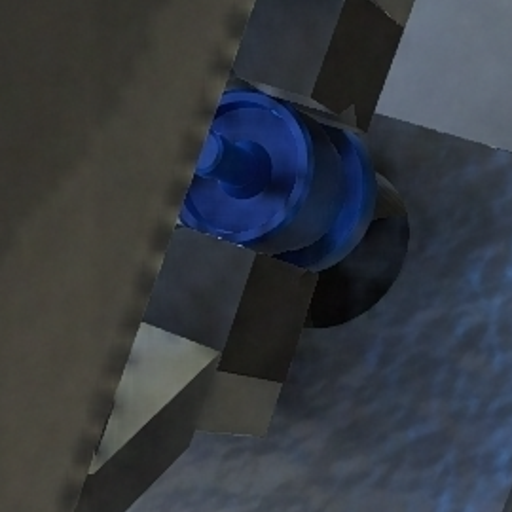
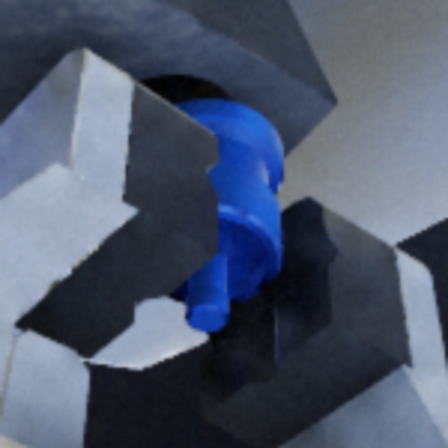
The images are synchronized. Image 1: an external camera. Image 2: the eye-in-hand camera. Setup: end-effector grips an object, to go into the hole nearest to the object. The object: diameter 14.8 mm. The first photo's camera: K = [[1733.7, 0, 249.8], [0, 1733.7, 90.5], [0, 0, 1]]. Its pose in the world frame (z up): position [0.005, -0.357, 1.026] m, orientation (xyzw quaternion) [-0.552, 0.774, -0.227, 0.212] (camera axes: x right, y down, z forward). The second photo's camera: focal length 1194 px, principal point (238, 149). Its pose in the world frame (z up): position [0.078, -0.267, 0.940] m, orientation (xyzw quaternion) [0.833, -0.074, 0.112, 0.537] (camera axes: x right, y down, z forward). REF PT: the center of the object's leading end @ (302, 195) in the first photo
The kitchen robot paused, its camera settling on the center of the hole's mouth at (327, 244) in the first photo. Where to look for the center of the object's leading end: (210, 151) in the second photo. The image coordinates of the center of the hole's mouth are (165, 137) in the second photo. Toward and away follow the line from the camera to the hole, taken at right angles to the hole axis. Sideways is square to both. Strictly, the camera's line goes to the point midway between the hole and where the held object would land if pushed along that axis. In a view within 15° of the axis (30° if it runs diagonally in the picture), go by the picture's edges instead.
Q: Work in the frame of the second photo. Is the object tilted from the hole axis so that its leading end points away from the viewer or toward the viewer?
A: away

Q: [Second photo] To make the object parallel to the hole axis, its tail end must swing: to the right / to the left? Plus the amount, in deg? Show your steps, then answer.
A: Leading end at (210, 151)
20 mm back along its center line: (206, 301)
If it were straight, that would be at (261, 296)
The difference has a component of 53.4 px to the left
At about 11.3 px/mm, that's 53.4 / 11.3 = 4.7 mm
Its tail end leans asin(4.7 / 20) = 14° that way, so its leading end points to the right
Answer: right, 14°

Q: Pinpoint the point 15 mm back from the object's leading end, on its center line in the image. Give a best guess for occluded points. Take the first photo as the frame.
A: (238, 166)

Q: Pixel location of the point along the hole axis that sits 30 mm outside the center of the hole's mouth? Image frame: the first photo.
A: (170, 108)

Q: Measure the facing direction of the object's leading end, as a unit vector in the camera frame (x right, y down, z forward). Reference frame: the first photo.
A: [0.38, 0.22, 0.90]

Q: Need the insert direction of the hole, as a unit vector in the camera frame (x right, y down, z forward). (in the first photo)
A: [0.45, 0.42, 0.79]

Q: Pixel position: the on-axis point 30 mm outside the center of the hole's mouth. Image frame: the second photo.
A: (236, 364)

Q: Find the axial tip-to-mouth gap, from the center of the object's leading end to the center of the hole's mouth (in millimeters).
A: 3.3 mm

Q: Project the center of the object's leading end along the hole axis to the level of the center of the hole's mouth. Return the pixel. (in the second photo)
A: (203, 131)

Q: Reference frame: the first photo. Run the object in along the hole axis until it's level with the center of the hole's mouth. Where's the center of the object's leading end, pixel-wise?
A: (317, 208)

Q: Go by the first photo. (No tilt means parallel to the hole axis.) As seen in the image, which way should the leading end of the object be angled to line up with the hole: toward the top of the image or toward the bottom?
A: bottom
